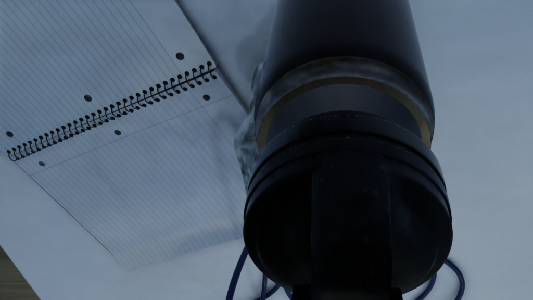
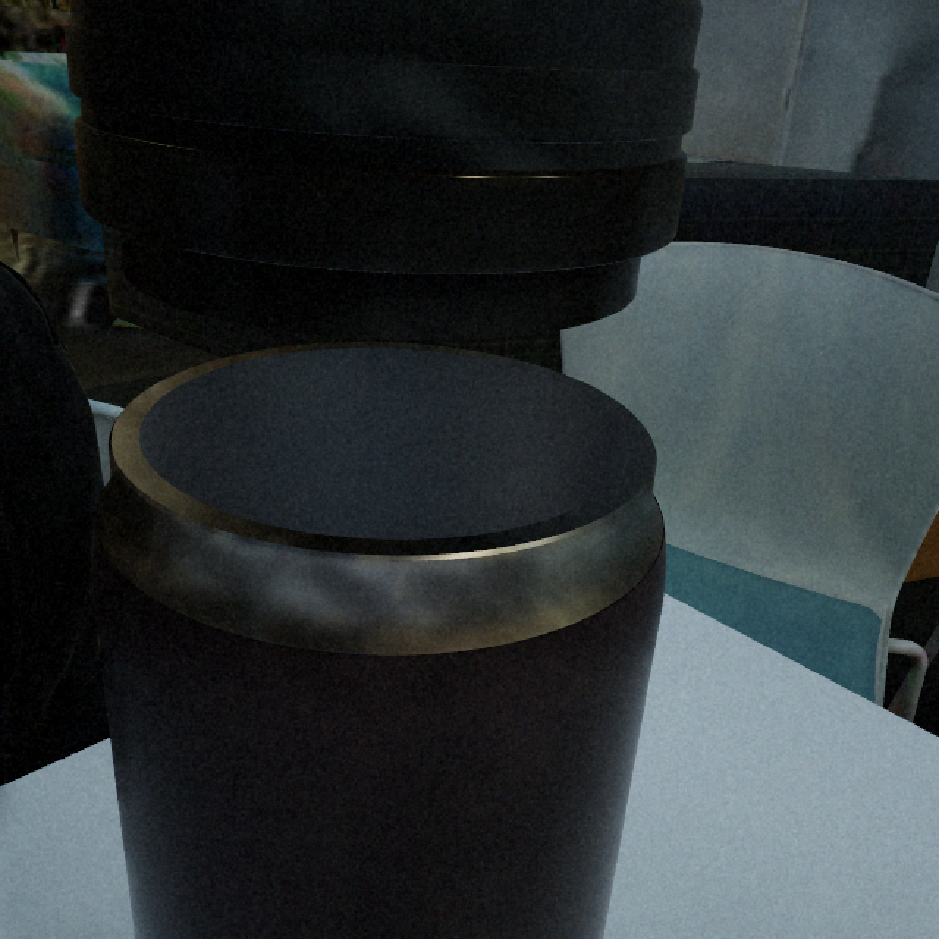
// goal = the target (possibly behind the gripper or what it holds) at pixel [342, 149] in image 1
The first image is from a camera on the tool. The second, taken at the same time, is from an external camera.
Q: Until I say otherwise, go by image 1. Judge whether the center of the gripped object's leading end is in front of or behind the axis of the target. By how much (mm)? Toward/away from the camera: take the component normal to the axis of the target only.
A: 3 mm in front
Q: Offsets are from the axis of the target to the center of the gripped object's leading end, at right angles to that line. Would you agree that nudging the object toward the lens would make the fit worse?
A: Yes
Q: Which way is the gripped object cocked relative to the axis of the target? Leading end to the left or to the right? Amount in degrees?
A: 0°
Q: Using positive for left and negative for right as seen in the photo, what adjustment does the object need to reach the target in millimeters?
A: +1 mm
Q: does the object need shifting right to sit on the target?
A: no
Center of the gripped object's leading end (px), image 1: x=344, y=178
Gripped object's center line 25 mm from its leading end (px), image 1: x=344, y=222
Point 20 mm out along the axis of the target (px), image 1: x=342, y=179
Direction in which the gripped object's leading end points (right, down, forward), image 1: [0.11, -0.64, 0.76]
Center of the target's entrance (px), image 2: x=390, y=422
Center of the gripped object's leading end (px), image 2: x=386, y=265
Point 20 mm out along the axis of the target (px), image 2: x=394, y=288
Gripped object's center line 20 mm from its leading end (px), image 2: x=390, y=112
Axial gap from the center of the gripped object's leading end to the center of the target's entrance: 23 mm
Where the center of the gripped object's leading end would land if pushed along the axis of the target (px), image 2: x=382, y=415
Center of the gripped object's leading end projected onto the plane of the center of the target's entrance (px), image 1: x=343, y=144
